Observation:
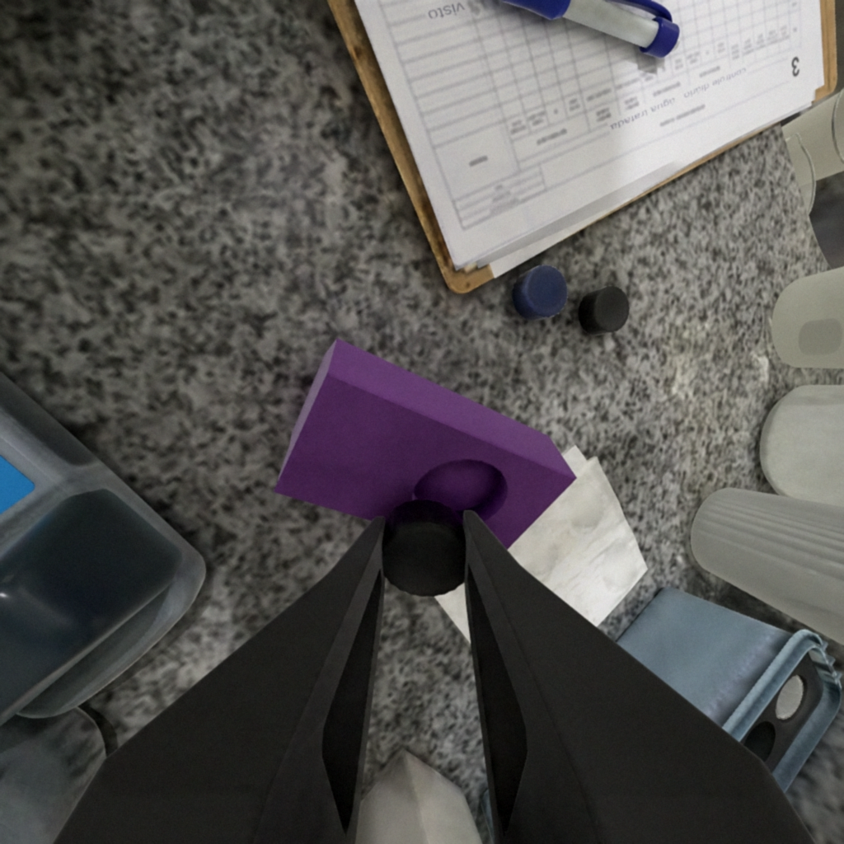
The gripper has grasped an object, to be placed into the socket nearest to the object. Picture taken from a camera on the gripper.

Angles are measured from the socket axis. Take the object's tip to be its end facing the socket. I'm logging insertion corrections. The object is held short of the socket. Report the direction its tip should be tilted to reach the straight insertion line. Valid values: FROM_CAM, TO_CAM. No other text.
TO_CAM
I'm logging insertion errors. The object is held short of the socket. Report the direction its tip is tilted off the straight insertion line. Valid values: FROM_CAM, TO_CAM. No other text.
FROM_CAM
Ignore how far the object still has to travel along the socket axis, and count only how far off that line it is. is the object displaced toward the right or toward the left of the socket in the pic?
toward the left
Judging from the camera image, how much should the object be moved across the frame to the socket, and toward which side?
13.7 mm toward the right
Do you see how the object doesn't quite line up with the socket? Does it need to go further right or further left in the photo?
It needs to go further right.
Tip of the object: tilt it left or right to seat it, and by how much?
Left by 3°
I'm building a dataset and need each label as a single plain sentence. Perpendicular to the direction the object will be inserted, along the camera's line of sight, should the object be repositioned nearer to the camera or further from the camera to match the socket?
It should be repositioned nearer to the camera.
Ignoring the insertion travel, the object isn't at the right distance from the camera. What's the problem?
It's too far from the camera.
